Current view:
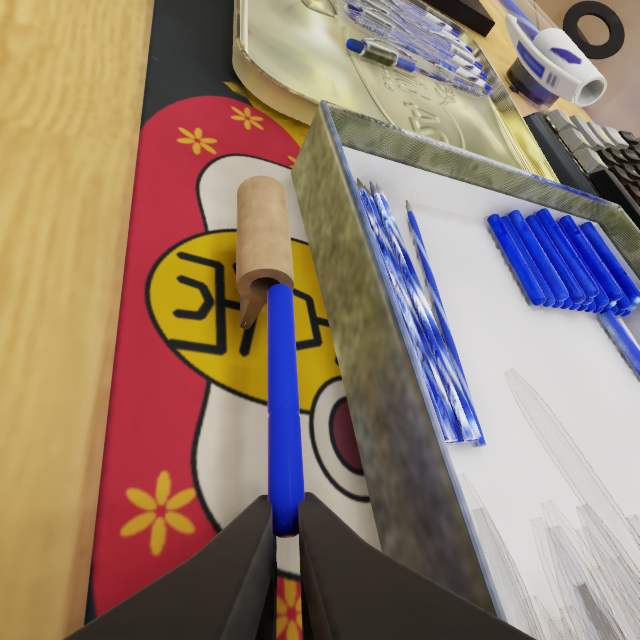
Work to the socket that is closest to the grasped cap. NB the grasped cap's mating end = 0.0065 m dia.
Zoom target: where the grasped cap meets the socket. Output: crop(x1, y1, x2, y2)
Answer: crop(220, 260, 390, 430)
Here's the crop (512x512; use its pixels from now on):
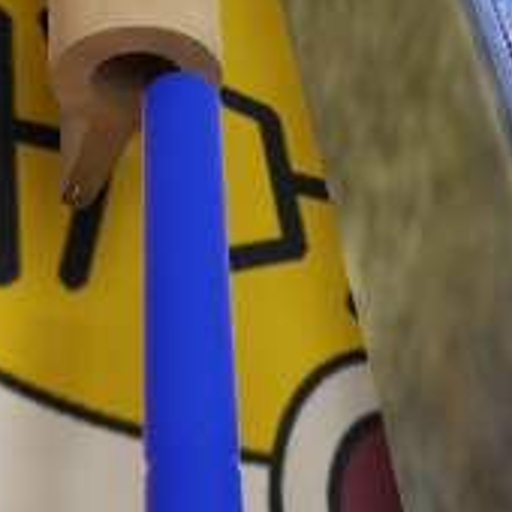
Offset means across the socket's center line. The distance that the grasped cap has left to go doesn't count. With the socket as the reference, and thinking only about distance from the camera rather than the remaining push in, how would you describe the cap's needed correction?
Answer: Further from the camera
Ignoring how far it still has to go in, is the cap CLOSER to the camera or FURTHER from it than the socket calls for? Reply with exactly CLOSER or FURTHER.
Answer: CLOSER
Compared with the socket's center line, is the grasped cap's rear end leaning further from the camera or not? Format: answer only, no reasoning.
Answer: No
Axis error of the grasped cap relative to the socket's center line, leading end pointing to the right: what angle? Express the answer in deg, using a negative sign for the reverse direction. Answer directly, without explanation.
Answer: +1
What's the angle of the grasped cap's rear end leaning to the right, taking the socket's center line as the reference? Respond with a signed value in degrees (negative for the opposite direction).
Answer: -1
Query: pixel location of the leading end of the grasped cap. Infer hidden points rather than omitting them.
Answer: [180, 97]
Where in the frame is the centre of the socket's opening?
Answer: [137, 81]
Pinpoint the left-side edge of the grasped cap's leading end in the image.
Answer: [141, 98]
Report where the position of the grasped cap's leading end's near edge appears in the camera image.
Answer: [180, 69]
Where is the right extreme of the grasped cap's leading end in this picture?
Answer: [220, 96]
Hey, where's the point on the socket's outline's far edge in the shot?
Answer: [139, 109]
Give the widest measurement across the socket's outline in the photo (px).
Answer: 94 px
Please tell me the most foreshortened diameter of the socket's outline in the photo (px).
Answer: 57 px
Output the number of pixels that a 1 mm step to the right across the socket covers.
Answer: 11.7
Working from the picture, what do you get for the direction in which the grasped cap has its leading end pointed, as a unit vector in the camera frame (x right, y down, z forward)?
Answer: [-0.08, -0.78, 0.62]
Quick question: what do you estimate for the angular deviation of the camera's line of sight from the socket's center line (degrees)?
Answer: 52°
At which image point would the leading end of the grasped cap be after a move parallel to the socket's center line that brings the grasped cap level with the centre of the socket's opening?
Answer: [178, 66]
